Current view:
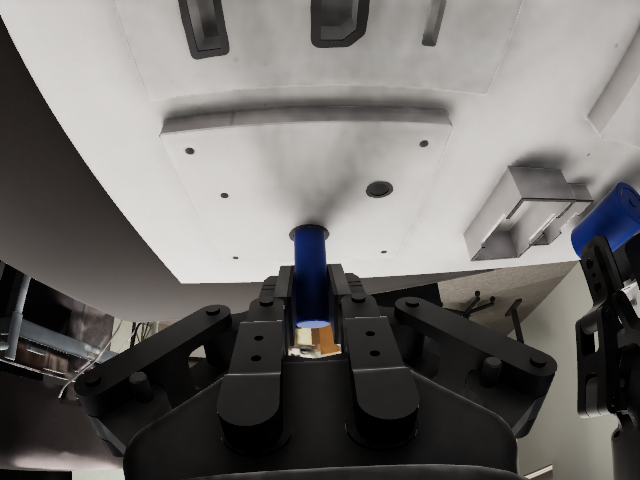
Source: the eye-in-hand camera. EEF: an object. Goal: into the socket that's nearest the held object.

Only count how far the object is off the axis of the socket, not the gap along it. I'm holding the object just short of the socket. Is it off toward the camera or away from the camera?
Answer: It's off toward the camera.
